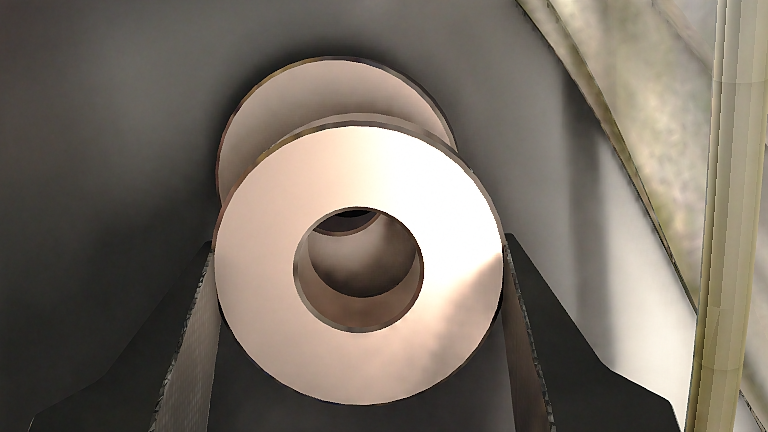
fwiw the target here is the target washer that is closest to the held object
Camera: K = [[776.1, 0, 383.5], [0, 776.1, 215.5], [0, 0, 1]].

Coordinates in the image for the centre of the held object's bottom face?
[362, 245]
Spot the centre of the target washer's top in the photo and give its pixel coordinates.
[335, 183]
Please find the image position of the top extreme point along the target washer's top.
[334, 54]
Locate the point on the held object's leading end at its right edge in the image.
[494, 245]
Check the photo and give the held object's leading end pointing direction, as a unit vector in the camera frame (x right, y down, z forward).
[0.01, -0.21, 0.98]
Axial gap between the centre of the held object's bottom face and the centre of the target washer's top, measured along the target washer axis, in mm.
Hard to tell from nearly end-on: probably 7 to 20 mm. A look from the side would help.
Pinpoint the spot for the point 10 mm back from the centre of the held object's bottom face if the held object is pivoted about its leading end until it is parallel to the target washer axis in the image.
[353, 262]
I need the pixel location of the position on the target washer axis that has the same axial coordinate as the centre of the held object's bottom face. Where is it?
[327, 191]
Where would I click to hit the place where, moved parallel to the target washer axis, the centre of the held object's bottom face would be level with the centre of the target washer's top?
[368, 233]
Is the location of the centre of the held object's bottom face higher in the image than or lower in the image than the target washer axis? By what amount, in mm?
Lower, 8 mm
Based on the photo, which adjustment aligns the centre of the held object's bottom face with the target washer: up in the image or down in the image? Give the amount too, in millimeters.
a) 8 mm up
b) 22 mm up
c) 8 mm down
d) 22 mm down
a
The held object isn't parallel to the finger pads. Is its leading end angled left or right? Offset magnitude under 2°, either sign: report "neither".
neither
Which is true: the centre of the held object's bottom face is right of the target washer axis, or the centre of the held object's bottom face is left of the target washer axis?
Right
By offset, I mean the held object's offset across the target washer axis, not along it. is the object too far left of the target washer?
no
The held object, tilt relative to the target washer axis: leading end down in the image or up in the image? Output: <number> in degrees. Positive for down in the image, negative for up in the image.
-1
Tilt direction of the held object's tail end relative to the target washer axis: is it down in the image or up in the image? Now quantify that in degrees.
Down, 1°
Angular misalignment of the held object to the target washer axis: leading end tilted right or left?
Left
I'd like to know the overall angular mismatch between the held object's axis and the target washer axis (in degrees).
5°
